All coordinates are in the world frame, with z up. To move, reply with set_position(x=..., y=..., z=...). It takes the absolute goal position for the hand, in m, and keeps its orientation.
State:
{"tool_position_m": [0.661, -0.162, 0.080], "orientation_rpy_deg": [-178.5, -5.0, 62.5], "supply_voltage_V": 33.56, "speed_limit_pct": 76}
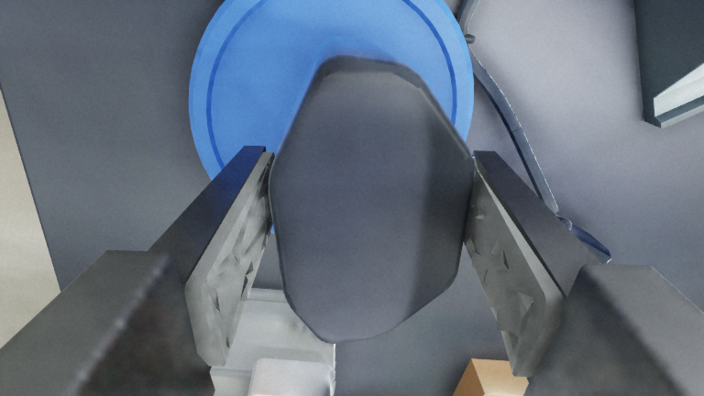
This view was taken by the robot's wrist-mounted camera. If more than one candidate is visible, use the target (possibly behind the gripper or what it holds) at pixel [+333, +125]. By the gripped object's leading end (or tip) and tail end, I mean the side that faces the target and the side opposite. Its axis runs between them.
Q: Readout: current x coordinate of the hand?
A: 0.661 m

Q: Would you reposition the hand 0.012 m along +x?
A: set_position(x=0.673, y=-0.162, z=0.080)
